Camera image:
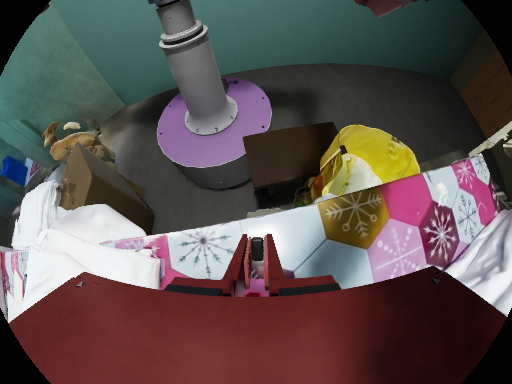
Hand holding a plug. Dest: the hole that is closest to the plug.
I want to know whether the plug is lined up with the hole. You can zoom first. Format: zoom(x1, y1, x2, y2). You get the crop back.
zoom(200, 230, 300, 330)
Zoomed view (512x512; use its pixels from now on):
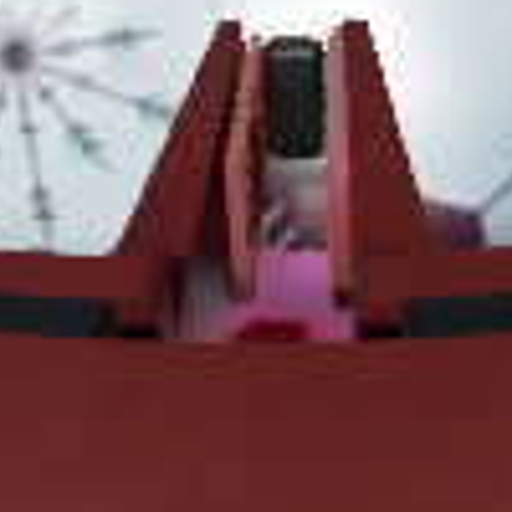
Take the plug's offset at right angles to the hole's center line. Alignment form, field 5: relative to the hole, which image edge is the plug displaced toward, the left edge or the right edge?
Right edge
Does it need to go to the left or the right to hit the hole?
left
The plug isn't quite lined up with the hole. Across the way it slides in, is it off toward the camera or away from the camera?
toward
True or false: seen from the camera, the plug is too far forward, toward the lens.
True
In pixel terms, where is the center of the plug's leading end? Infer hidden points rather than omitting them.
(297, 156)
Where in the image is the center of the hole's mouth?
(276, 337)
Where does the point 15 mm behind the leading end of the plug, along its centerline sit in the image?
(293, 67)
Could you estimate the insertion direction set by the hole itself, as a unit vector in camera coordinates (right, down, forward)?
[0.04, 0.99, 0.10]
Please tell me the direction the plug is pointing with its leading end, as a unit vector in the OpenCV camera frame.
[0.04, 0.99, 0.11]
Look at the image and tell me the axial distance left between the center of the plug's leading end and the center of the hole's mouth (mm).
37.5 mm
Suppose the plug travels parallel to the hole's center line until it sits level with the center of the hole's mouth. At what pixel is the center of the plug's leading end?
(305, 348)
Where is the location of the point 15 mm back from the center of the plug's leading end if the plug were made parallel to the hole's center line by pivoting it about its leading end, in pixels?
(293, 67)
